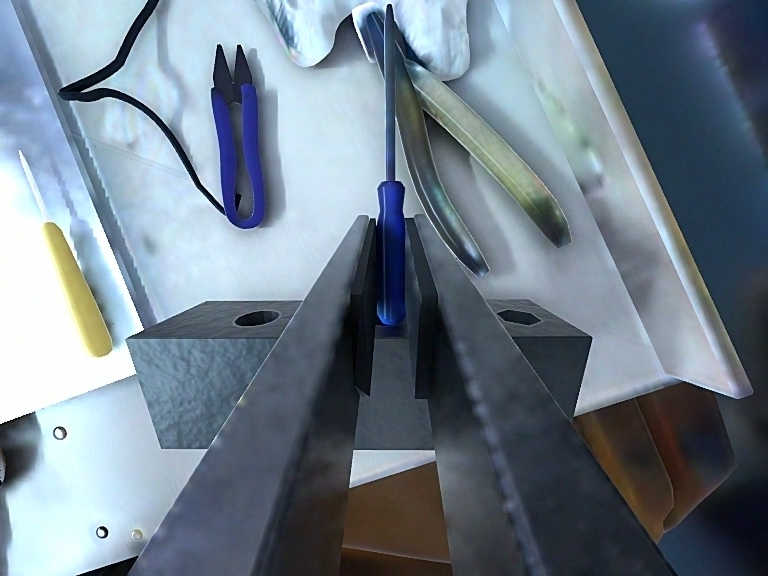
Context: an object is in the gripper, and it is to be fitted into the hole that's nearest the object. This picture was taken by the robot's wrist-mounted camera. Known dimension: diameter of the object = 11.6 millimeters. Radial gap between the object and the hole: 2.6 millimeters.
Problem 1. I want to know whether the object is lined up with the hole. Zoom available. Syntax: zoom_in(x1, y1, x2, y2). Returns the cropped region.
zoom_in(320, 190, 480, 350)
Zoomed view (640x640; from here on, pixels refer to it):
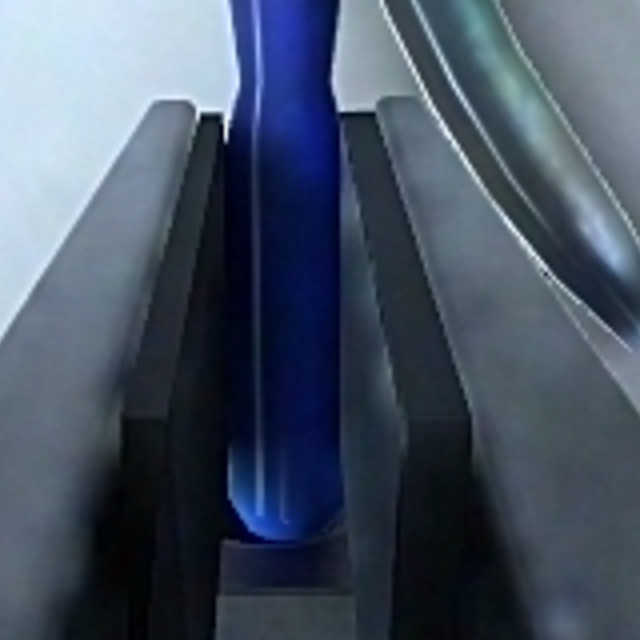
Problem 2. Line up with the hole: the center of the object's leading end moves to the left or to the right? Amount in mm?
2.1 mm left
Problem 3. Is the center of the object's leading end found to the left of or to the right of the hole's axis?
Right
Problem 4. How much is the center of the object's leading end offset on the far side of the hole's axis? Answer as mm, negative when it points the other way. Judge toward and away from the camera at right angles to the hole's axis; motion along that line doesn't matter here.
-5.4
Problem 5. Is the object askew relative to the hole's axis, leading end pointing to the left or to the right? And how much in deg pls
0°
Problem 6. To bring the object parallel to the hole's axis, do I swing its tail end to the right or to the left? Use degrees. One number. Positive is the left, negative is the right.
0
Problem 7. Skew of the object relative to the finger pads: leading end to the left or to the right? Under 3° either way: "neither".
neither
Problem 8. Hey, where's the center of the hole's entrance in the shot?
(267, 509)
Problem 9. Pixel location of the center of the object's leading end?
(288, 523)
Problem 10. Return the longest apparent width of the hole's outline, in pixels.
164
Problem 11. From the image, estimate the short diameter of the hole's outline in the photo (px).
63
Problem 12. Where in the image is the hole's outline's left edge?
(185, 509)
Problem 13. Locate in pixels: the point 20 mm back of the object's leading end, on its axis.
(287, 323)
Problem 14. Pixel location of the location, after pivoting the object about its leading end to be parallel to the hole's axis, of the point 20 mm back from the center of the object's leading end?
(288, 322)
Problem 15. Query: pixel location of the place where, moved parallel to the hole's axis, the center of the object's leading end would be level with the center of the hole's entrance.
(288, 531)
